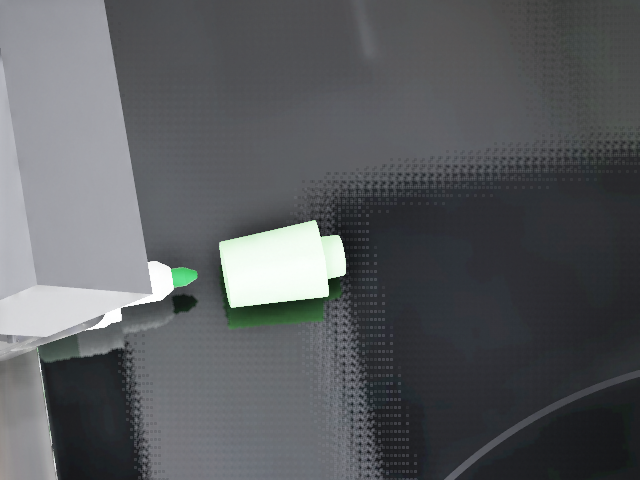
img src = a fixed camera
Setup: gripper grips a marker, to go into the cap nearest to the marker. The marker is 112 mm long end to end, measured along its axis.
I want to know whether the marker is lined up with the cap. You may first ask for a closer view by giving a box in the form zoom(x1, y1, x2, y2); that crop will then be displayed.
zoom(110, 200, 260, 350)
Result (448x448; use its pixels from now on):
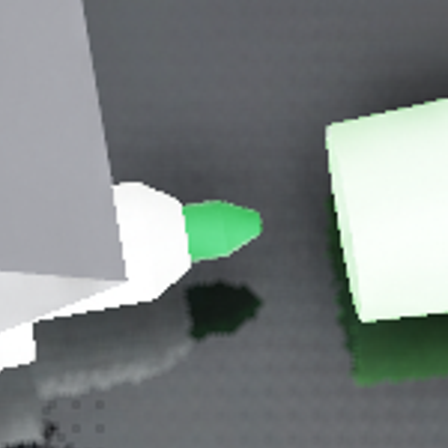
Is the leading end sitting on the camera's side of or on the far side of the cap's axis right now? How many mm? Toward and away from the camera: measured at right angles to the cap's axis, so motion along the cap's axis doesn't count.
Can't tell exactly from this view: probably between 11.0 mm to the camera's side and 6.0 mm to the far side. A closer look or another angle would help.
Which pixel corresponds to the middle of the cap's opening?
(344, 223)
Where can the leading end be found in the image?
(260, 221)
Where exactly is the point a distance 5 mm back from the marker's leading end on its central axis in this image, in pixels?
(197, 232)
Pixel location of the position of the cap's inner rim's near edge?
(349, 222)
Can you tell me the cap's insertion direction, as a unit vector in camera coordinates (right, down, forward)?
[0.98, -0.17, 0.10]
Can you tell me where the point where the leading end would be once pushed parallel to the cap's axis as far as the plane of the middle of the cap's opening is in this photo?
(342, 207)
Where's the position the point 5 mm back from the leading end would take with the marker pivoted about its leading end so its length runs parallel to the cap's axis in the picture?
(197, 232)
